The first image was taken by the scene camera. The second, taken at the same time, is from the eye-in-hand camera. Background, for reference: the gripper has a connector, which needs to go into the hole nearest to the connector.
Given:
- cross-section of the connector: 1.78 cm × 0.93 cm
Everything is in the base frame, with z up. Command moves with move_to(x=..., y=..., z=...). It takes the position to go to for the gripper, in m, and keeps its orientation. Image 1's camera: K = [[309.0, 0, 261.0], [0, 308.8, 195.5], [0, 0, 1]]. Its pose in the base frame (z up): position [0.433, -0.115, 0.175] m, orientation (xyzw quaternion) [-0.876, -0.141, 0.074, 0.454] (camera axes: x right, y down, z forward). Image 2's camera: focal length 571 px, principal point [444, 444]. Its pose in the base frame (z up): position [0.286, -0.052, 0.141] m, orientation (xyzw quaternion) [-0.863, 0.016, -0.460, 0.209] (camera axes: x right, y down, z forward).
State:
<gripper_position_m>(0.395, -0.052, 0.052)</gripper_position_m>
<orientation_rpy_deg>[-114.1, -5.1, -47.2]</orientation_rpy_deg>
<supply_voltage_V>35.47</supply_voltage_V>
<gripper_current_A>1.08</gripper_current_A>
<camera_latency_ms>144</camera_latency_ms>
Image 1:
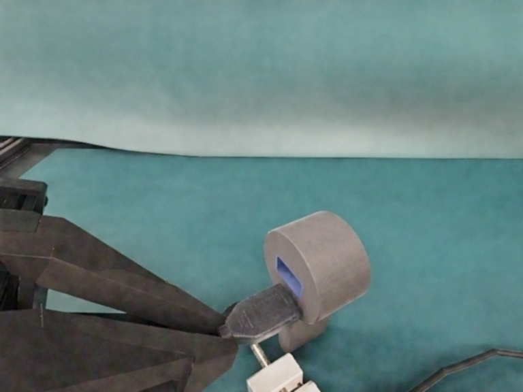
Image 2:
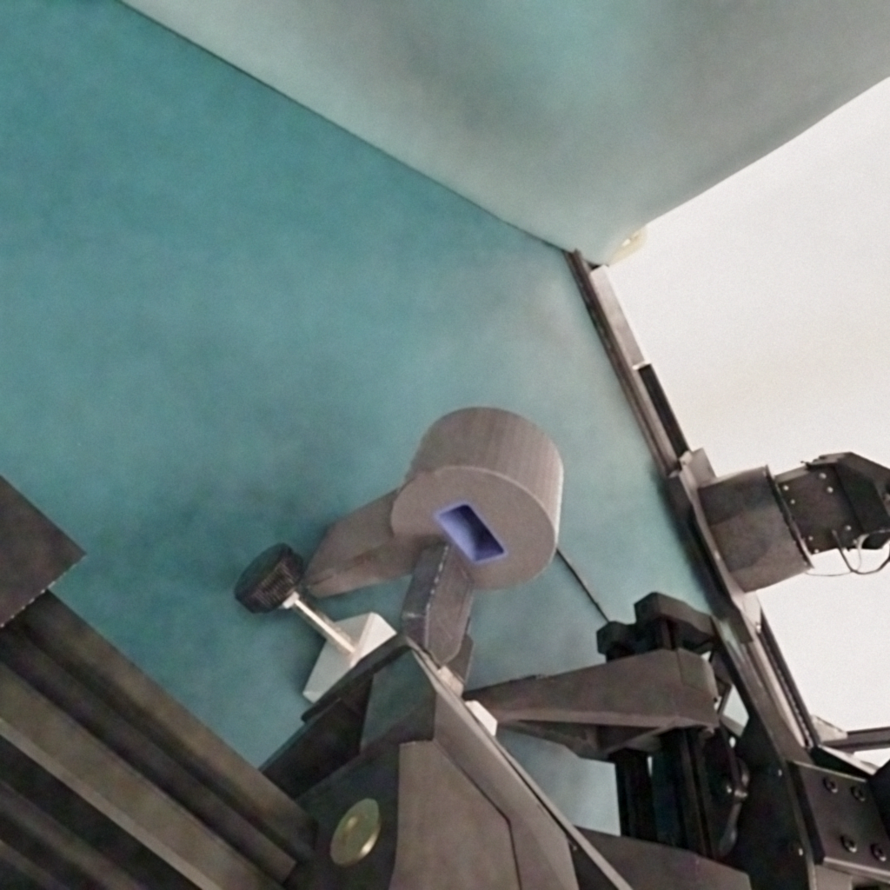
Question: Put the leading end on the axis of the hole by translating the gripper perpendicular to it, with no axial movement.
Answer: move_to(x=0.391, y=-0.049, z=0.062)
